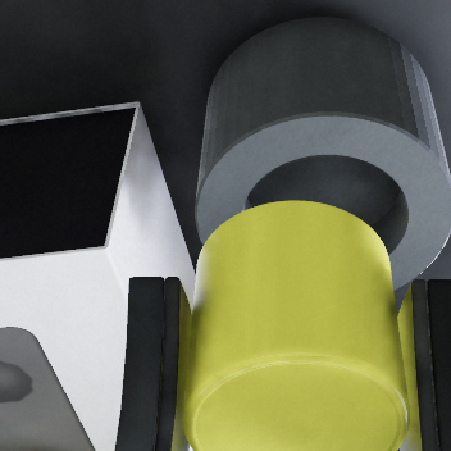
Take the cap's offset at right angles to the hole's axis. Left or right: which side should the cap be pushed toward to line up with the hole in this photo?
right

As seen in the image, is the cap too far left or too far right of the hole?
Too far left

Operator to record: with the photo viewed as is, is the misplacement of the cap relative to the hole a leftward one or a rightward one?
Leftward

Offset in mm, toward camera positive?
12.6 mm

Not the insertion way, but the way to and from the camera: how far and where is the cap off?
12.6 mm too close to the camera
